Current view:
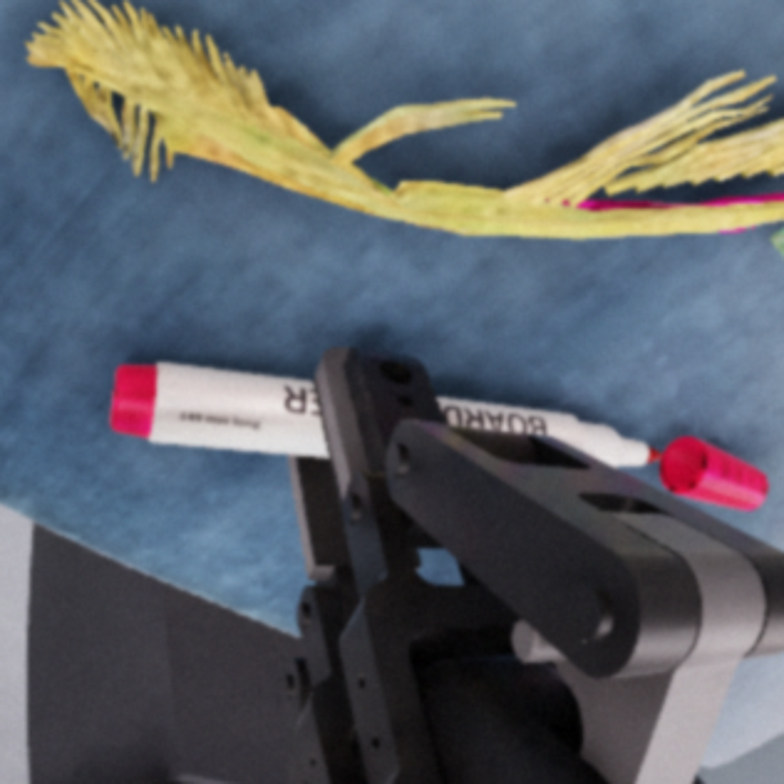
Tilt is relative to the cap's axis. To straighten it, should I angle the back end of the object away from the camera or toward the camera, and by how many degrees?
Toward the camera, 7 degrees
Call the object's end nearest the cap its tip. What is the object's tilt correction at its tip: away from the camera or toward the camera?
The tip needs 7° away from the camera.
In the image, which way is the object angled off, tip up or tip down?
Tip up
